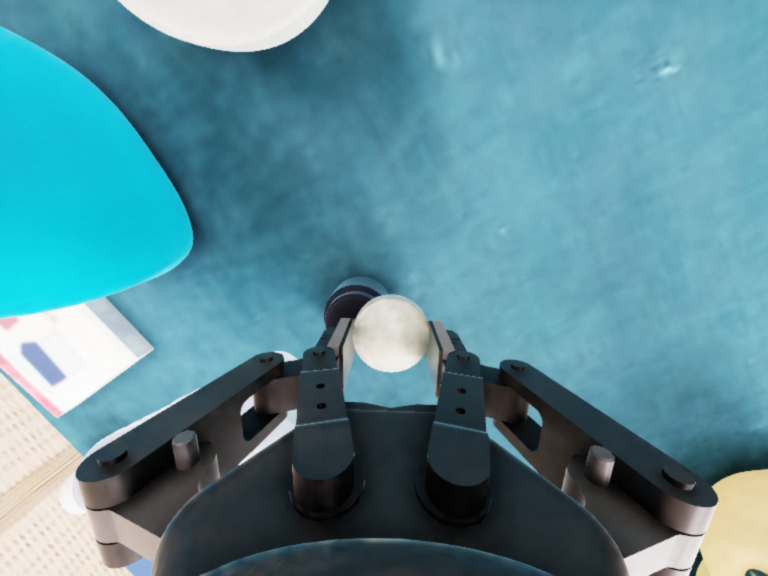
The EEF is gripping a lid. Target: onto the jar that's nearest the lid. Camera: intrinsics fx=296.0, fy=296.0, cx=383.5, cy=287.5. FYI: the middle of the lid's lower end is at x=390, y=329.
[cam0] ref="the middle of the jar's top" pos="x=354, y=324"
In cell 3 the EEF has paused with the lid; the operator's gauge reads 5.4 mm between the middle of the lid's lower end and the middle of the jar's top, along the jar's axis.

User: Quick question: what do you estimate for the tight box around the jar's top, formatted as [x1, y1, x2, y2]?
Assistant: [324, 295, 384, 351]

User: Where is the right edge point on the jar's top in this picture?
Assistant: x=384, y=329

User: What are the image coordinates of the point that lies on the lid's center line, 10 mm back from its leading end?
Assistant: x=390, y=336

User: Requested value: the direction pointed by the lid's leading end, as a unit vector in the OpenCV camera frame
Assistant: [0.03, -0.19, 0.98]

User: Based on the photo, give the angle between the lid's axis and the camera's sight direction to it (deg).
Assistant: 19°

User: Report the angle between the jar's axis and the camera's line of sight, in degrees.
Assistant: 24°

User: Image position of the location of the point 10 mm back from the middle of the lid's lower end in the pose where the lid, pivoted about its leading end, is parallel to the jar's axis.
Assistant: x=390, y=337

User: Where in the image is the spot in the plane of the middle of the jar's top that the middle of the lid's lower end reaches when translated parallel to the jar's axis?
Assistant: x=391, y=326

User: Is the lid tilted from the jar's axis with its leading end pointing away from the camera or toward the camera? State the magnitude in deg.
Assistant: Away, 5°

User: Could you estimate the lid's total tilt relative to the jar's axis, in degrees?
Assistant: 5°
